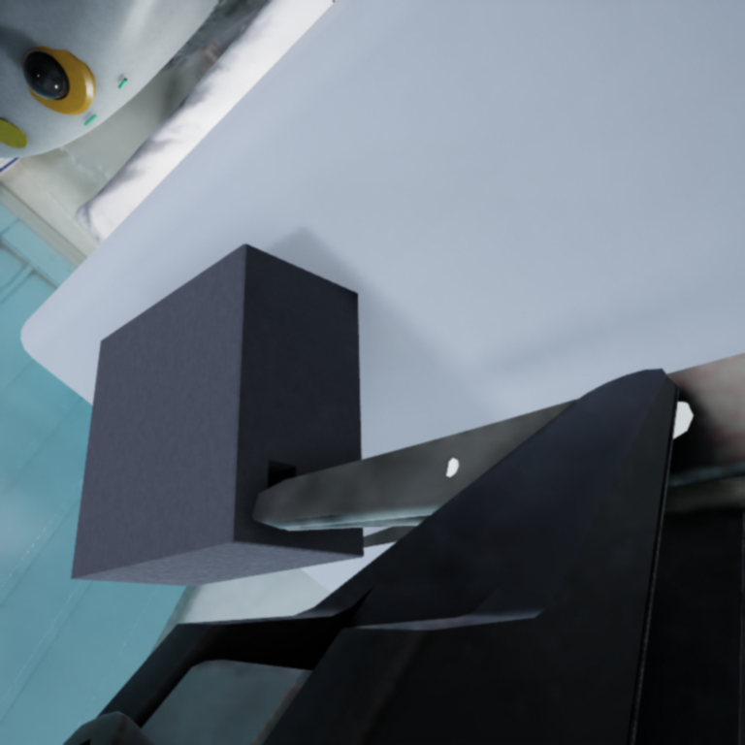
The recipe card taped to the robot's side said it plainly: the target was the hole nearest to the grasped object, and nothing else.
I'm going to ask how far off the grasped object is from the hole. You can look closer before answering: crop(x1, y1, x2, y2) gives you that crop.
crop(160, 390, 420, 650)
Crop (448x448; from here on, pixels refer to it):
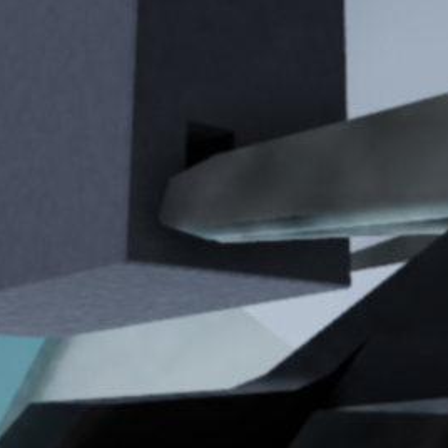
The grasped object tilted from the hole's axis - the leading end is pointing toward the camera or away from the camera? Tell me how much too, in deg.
away, 8°
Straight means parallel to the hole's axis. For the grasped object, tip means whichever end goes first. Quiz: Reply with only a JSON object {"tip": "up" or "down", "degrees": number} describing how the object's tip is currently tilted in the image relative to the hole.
{"tip": "up", "degrees": 3}
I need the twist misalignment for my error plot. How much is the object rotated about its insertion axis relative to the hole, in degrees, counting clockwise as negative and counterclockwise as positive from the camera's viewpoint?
-13°
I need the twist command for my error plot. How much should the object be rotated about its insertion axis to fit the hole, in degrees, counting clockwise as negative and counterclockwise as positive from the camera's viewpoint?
13°
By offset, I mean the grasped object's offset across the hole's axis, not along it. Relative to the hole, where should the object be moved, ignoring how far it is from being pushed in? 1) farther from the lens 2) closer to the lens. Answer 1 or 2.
1
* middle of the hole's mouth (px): (210, 172)
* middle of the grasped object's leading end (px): (176, 205)
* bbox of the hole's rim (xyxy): [184, 120, 234, 222]
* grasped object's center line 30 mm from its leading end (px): (412, 170)
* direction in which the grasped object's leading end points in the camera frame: [-0.62, 0.22, 0.75]
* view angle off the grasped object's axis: 30°
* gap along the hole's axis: 0.17 cm
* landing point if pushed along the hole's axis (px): (163, 209)
